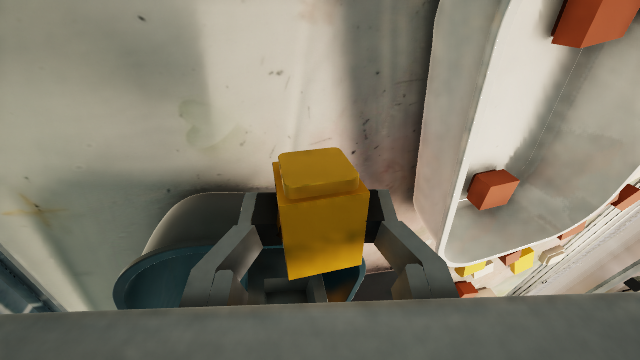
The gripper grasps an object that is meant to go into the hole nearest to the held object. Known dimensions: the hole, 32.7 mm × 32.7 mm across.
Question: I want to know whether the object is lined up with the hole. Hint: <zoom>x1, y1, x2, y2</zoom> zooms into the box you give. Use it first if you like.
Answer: <zoom>170, 80, 450, 360</zoom>
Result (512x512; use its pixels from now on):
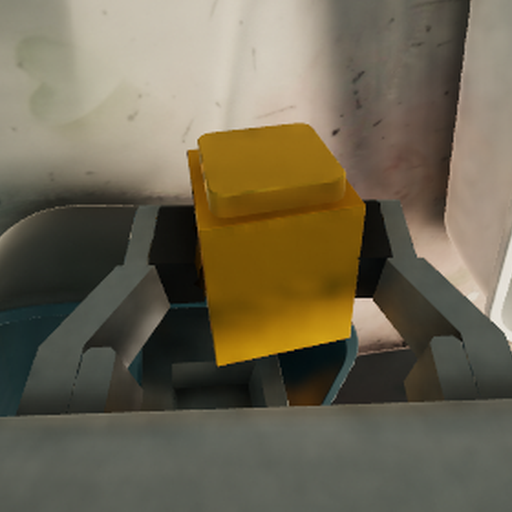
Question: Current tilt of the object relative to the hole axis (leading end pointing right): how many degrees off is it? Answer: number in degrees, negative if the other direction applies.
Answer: 15
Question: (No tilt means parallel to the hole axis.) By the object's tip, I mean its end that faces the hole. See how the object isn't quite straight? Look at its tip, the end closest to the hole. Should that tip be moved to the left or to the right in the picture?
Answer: Left
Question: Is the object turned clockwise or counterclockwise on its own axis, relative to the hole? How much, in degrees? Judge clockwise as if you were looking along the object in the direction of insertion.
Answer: 1° counterclockwise
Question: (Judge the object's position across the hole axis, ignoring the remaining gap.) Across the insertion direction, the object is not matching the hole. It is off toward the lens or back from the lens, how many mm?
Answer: Toward the lens, 5.4 mm.
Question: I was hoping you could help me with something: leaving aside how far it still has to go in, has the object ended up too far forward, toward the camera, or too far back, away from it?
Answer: forward
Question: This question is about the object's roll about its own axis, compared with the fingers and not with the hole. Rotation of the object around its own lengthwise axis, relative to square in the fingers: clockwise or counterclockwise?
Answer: counterclockwise
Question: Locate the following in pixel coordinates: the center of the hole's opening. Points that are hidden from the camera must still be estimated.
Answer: (220, 403)
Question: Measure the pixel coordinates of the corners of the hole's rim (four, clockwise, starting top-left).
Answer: (172, 363), (257, 358), (274, 448), (174, 460)
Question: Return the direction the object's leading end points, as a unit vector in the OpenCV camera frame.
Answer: [0.01, 0.85, 0.53]
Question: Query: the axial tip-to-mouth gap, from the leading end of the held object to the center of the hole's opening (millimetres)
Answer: 64.3
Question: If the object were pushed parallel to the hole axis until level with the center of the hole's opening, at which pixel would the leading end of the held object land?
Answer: (226, 422)
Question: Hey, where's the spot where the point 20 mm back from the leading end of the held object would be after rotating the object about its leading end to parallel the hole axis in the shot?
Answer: (289, 245)
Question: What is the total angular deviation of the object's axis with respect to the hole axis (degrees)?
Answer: 15
